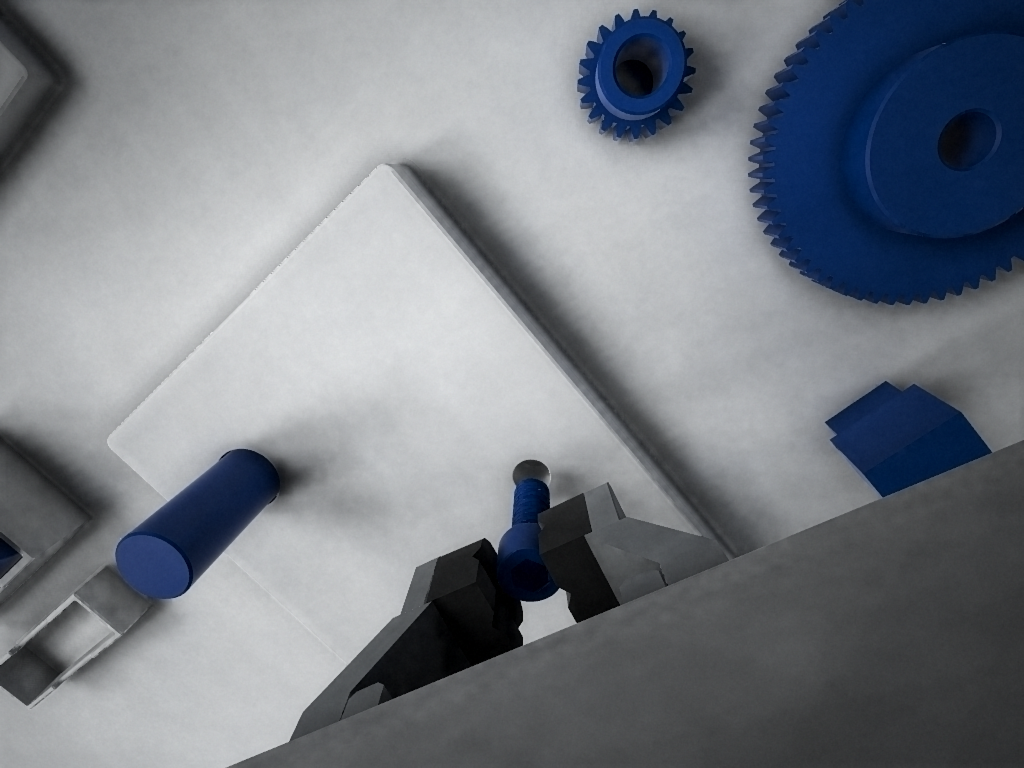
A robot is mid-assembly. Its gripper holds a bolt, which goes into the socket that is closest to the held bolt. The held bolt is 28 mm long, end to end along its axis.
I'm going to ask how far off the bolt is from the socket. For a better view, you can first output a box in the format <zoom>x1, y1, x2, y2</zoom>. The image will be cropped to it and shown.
<zoom>460, 400, 640, 580</zoom>
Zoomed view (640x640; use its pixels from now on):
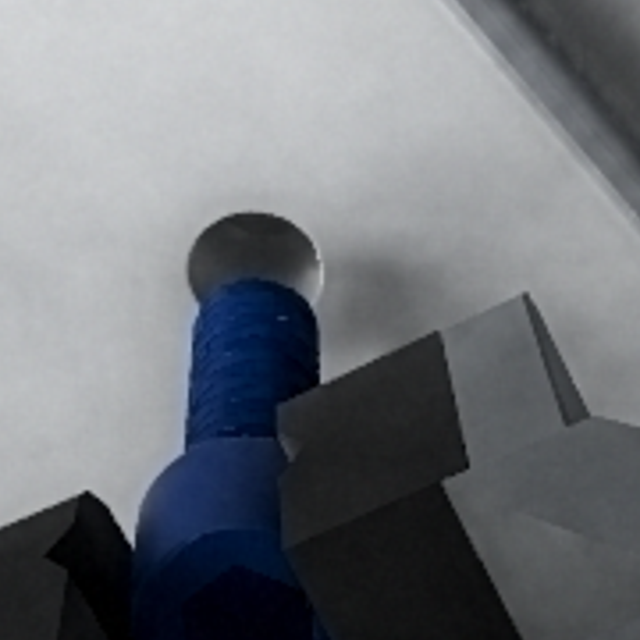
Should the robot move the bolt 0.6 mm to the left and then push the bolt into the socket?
Not yet. Swing the bolt's tail end 3° to the left, pivoting on its leading end. Then make that move, and push it straight in.
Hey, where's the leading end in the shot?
[256, 327]
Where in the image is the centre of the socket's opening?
[254, 273]
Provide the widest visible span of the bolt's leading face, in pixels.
125
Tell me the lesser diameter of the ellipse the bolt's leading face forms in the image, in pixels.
106
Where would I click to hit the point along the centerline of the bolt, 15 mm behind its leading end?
[252, 469]
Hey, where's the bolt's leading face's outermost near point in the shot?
[263, 273]
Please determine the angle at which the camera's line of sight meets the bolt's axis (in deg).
33
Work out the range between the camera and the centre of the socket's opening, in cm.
14.0 cm
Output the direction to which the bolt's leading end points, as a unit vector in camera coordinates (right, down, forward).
[0.05, -0.38, 0.93]
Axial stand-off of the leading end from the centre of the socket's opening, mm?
7.0 mm
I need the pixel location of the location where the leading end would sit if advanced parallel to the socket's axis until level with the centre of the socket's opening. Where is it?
[262, 274]
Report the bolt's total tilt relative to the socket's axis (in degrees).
4
